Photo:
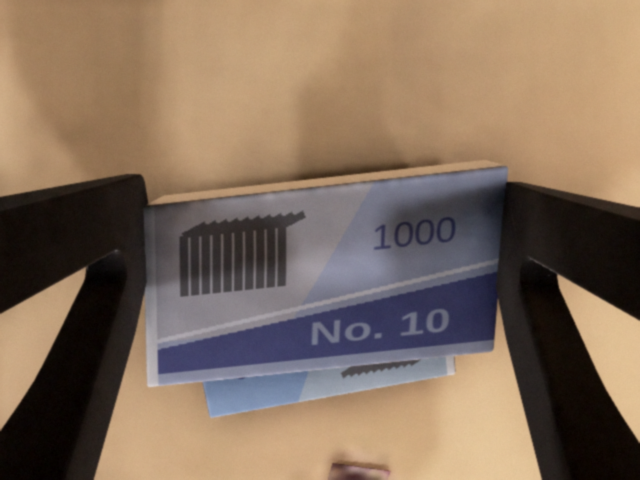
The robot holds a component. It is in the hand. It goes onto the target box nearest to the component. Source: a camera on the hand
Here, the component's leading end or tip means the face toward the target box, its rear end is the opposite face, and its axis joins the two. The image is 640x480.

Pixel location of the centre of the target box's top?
(321, 324)
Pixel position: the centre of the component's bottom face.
(319, 262)
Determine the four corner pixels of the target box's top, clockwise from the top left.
(171, 265), (443, 219), (464, 380), (209, 420)
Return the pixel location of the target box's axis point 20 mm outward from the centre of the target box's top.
(320, 368)
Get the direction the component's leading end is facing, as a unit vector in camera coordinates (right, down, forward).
[-0.01, -0.21, 0.98]
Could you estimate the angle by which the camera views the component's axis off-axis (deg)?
15
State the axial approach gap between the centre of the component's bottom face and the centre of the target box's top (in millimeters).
4.0
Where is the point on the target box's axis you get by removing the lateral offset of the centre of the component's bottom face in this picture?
(321, 332)
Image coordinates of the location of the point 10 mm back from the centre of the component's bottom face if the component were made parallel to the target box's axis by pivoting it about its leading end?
(319, 277)
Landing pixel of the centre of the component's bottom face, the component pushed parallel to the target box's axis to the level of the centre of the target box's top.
(320, 256)
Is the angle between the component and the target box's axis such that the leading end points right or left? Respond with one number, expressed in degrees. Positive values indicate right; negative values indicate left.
-1
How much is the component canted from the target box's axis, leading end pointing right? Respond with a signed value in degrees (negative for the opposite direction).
-1
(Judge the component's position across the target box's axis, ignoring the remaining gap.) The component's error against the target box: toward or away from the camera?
Toward
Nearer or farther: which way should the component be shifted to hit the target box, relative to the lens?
Farther
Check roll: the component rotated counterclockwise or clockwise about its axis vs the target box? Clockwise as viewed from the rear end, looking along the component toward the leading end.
clockwise
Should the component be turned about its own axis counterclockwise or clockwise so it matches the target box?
counterclockwise
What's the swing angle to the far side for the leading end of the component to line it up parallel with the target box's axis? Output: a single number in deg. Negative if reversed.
-1
